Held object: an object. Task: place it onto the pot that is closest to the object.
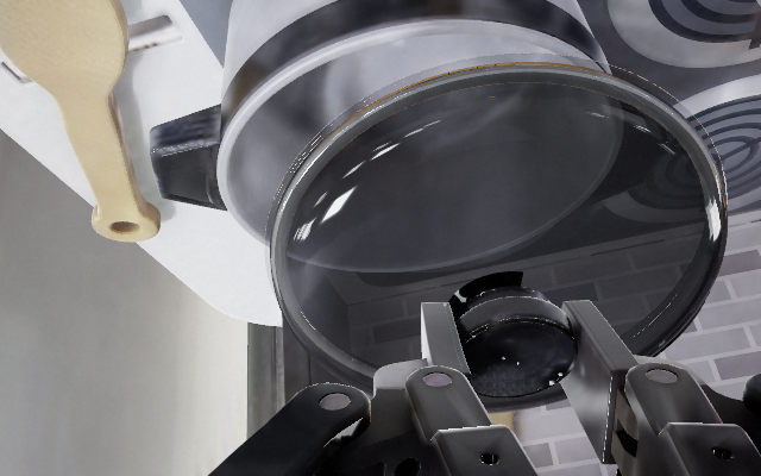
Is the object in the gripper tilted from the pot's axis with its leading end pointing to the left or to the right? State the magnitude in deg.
1° right

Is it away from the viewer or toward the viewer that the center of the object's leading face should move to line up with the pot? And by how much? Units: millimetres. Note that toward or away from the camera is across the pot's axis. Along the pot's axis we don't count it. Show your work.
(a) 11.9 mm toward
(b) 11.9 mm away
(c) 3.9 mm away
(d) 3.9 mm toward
Leading end at (490, 255), pot at (421, 180)
Gap along the axis ≈ 36.4 mm
Pushed straight on, it lands at (467, 147)
Its miss has a component of 22.8 px toward the viewer
Scale that way ≈ 1.91 px/mm
Offset = 22.8 / 1.91 = 11.9 mm
=> b

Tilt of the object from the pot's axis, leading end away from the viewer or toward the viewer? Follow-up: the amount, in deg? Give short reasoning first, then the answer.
If it were straight, the object would be seen about 63° from end-on
It's seen about 45° from end-on
Its back end leans 63 - 45 = 18° toward the viewer, so its leading end points away from the viewer
=> 18° away

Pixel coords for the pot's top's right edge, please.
(624, 139)

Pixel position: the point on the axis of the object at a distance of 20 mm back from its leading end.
(502, 311)

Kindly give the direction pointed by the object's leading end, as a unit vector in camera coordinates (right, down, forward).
[-0.03, -0.68, 0.74]

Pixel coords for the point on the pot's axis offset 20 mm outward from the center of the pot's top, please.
(430, 235)

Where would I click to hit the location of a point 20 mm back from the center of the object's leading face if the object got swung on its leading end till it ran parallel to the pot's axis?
(505, 323)
